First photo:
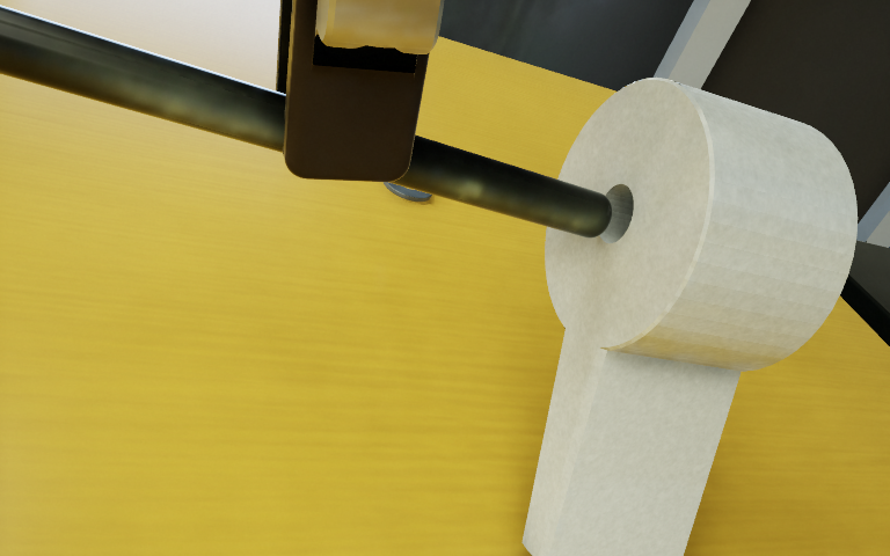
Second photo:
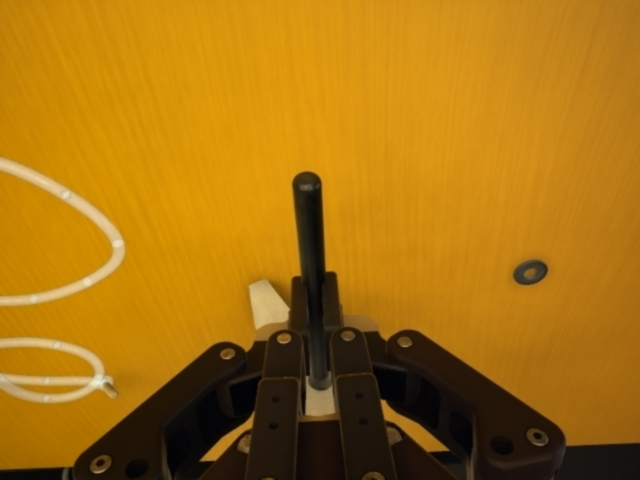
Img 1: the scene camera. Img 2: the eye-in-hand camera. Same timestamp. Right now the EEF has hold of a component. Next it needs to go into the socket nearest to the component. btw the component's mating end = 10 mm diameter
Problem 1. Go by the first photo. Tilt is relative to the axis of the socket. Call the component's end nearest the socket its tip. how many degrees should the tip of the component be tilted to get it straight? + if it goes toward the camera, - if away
+3°
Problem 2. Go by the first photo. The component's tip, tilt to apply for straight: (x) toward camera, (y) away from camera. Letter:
x
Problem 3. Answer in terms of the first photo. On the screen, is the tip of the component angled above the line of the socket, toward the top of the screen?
No
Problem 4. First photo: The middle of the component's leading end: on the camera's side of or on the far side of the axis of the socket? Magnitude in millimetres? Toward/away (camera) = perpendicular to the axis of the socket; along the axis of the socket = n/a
1 mm to the far side
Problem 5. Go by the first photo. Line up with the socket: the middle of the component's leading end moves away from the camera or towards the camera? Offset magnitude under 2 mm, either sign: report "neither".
neither
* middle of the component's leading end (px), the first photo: (603, 218)
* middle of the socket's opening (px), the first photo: (614, 213)
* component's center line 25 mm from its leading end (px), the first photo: (504, 189)
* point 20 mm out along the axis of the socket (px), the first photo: (534, 194)
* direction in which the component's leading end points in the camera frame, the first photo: [0.88, 0.20, 0.43]
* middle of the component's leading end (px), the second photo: (320, 373)
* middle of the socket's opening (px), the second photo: (320, 379)
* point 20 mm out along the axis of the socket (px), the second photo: (320, 354)
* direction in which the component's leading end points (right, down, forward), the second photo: [0.04, 0.71, 0.70]
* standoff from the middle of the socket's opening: 2 mm
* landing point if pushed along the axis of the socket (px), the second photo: (320, 376)
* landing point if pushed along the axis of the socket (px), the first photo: (611, 220)
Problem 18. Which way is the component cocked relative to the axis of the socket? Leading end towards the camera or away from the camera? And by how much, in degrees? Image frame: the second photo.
4° away
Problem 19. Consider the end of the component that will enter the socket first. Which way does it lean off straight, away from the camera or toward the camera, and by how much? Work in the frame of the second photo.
Away from the camera, 4°
